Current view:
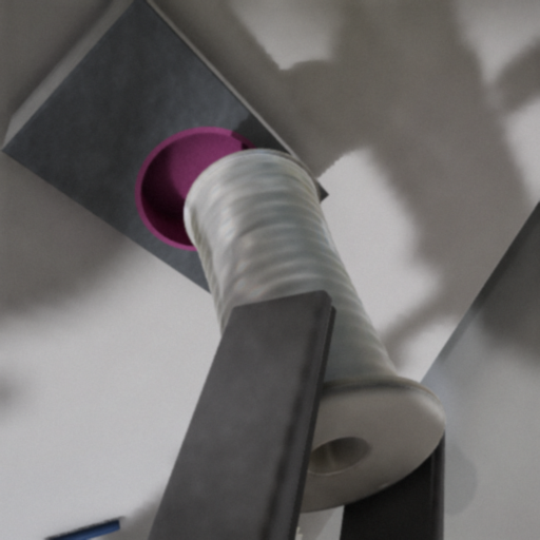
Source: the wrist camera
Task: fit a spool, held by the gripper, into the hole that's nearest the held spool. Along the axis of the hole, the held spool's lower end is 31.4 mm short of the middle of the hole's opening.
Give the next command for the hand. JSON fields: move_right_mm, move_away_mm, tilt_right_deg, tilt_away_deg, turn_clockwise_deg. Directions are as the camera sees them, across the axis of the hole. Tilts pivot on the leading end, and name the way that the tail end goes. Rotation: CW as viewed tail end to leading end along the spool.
{"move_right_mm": -14.6, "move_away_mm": 1.8, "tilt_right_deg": 5, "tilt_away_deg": -2, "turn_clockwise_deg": 0}
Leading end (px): (253, 211)
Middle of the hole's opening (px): (205, 193)
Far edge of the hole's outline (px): (228, 240)
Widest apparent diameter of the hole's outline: 126 px
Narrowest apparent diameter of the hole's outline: 112 px
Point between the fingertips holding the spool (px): (347, 372)
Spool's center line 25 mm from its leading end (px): (266, 250)
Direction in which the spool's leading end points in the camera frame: [-0.21, -0.63, 0.74]
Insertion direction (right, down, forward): [-0.28, -0.57, 0.77]
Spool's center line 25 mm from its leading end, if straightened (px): (271, 246)
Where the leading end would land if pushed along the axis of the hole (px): (234, 175)
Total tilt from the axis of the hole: 5 degrees
